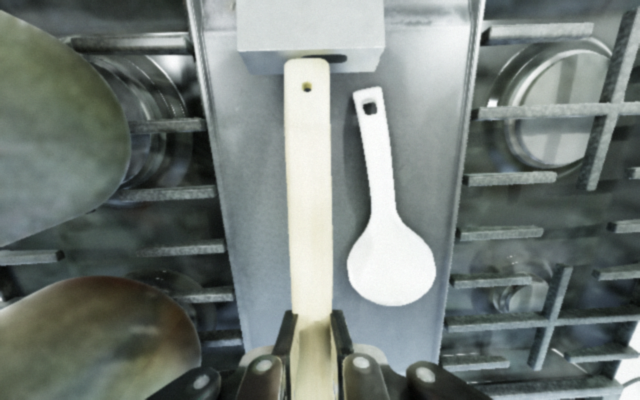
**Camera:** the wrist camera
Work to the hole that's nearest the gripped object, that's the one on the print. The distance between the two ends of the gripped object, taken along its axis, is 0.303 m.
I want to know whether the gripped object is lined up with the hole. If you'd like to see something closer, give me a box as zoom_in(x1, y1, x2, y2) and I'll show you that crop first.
zoom_in(180, 0, 420, 240)
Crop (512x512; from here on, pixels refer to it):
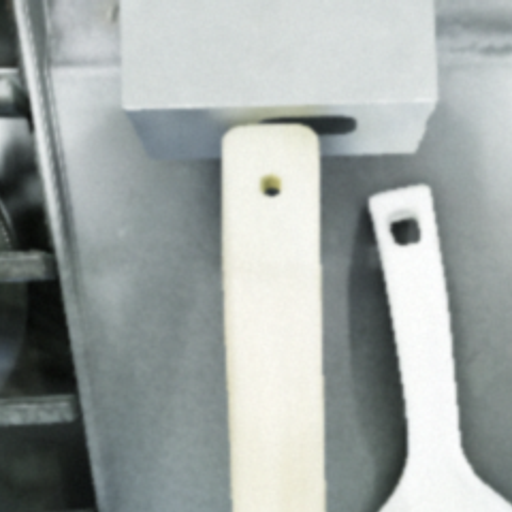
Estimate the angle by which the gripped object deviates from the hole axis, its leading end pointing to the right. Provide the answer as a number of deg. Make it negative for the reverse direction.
0
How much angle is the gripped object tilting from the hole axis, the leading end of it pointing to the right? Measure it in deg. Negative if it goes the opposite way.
0
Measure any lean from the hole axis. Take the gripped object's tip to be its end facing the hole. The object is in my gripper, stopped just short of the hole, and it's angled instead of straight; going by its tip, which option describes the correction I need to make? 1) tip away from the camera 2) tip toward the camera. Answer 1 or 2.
2
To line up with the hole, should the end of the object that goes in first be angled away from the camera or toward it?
toward
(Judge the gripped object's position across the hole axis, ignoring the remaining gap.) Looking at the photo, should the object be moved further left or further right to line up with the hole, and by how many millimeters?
Further right, 10.2 mm
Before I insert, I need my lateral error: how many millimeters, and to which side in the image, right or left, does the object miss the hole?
10.2 mm, left
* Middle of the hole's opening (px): (306, 126)
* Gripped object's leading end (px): (269, 131)
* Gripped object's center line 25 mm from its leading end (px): (272, 217)
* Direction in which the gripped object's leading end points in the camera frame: [-0.04, -0.99, 0.12]
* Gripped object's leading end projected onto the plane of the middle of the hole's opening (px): (269, 124)
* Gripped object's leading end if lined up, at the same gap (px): (307, 133)
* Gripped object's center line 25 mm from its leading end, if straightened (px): (273, 221)
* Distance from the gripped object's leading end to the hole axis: 10.3 mm
